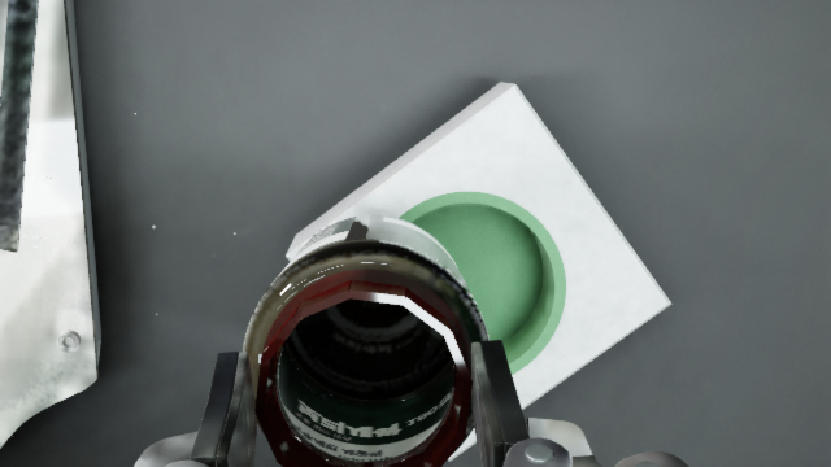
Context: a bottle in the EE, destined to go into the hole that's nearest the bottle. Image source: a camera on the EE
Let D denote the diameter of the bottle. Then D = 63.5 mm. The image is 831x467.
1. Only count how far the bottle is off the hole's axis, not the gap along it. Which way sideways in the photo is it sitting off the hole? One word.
left

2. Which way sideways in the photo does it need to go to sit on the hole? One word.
right

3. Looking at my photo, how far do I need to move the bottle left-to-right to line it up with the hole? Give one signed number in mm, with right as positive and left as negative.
+34 mm

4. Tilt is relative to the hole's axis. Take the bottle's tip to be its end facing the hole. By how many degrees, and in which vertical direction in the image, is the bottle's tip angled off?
5° down

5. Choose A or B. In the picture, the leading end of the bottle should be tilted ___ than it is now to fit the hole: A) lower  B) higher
B

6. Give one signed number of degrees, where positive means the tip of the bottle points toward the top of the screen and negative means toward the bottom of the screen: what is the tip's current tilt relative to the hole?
-5
